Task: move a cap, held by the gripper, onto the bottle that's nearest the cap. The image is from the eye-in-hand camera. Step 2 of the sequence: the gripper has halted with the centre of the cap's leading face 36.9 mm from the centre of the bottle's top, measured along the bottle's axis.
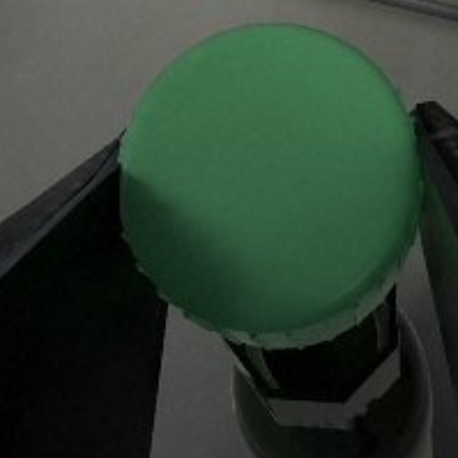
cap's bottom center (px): [280, 195]
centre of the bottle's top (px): [310, 301]
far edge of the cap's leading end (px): [247, 73]
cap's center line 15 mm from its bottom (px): [266, 163]
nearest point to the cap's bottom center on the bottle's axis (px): [283, 195]
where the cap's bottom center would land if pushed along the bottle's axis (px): [307, 301]
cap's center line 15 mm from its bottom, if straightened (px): [264, 135]
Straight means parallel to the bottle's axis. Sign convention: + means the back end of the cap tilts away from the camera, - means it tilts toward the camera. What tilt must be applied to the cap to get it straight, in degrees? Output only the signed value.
+13.4
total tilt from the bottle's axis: 13.6°
